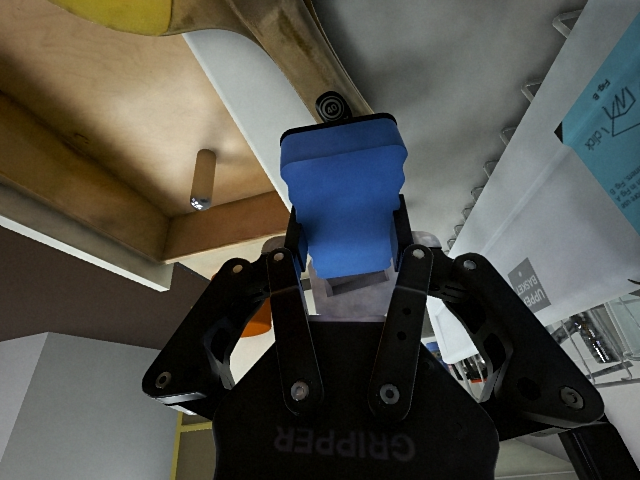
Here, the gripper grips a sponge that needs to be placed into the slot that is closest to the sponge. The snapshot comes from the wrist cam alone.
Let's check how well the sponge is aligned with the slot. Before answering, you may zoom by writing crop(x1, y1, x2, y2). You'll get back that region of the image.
crop(230, 100, 500, 370)
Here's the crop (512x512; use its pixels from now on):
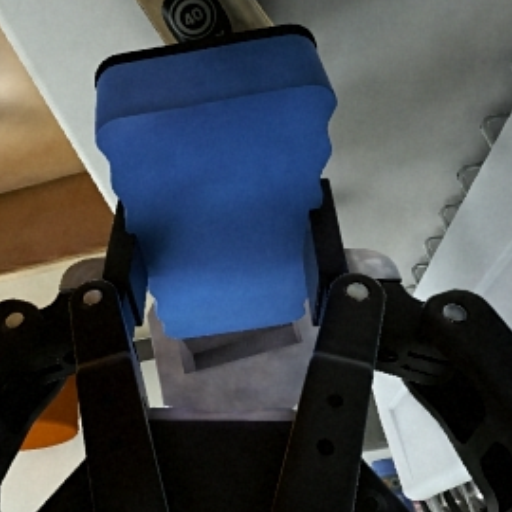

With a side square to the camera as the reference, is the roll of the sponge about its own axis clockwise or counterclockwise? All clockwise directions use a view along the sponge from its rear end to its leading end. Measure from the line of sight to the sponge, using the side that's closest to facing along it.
Counterclockwise

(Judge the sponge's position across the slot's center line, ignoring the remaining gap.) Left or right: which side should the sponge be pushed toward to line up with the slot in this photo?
left

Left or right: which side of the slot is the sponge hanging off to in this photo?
right

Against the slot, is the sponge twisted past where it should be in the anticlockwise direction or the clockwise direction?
clockwise

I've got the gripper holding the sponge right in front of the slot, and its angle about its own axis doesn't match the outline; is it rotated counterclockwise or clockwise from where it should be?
It's rotated 5° clockwise from where it should be.

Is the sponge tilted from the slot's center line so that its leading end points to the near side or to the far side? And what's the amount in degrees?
3° to the near side

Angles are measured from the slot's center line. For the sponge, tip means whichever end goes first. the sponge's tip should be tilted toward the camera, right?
no

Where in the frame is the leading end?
(231, 307)

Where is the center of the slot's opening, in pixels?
(236, 335)

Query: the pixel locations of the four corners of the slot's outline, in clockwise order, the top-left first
(174, 329), (287, 296), (303, 341), (184, 375)

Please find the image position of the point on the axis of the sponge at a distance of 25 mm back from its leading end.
(228, 272)

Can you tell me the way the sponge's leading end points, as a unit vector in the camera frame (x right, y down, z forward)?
[0.15, 0.55, 0.82]

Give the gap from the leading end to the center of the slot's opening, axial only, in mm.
34.8

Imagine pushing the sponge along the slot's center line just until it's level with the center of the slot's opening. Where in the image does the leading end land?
(244, 338)
